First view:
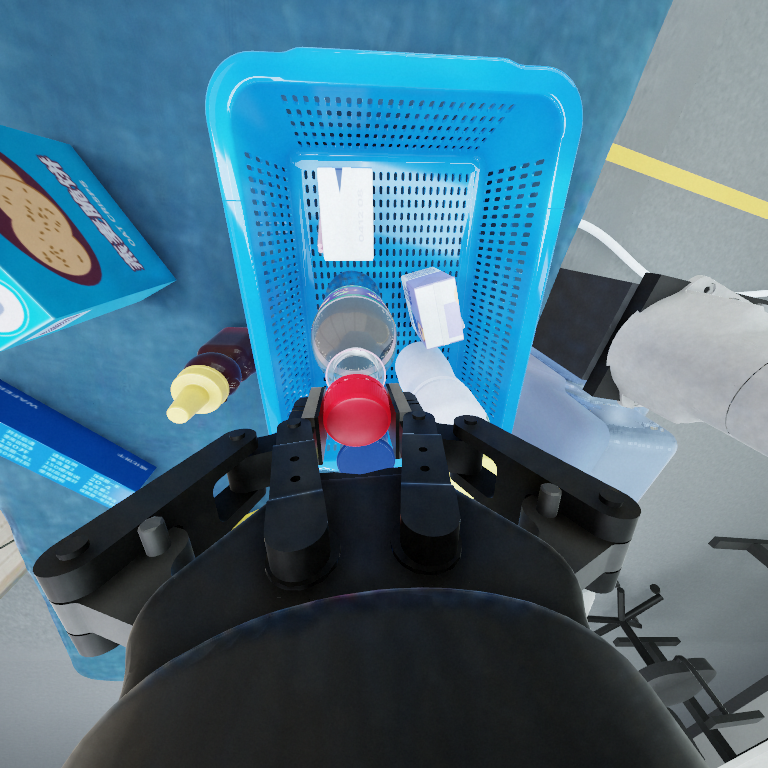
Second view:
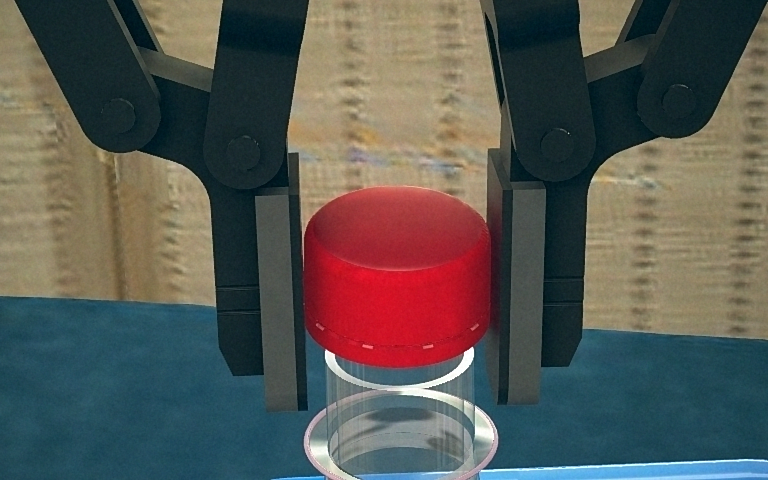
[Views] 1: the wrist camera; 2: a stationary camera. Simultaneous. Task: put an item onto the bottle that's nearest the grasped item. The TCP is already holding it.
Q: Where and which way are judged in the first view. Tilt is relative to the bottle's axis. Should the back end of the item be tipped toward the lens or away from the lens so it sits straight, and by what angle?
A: Toward the lens, 5°
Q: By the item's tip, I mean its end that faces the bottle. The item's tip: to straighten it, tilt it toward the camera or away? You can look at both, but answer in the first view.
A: Away, by 5°.
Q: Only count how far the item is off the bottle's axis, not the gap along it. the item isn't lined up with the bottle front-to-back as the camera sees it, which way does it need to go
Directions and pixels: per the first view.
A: forward, toward the camera
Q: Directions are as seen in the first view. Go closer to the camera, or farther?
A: Closer.
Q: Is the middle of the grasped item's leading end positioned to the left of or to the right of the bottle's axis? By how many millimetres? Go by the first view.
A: Left, 0.4 mm
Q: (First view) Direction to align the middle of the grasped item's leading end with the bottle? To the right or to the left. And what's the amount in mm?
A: Right, 0.4 mm
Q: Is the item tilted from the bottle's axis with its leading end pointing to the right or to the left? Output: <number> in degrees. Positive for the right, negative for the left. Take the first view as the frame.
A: -1
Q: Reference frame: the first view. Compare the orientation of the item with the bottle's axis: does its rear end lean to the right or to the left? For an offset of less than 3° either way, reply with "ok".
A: ok
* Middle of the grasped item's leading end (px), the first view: [356, 401]
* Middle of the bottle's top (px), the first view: [356, 391]
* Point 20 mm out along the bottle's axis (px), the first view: [357, 412]
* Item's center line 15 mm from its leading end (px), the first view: [357, 420]
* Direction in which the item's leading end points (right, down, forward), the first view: [-0.12, -0.53, 0.84]
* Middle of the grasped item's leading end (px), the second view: [396, 315]
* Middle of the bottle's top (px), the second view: [399, 352]
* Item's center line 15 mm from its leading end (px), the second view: [397, 236]
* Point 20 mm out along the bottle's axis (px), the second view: [397, 244]
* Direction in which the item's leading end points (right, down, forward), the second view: [-0.01, 0.86, 0.51]
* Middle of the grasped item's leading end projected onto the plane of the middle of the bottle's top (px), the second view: [397, 356]
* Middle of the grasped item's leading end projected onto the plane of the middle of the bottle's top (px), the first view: [355, 393]
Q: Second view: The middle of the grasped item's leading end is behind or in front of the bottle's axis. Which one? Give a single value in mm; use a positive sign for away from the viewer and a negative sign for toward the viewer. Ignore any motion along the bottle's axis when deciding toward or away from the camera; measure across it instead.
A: -1.2
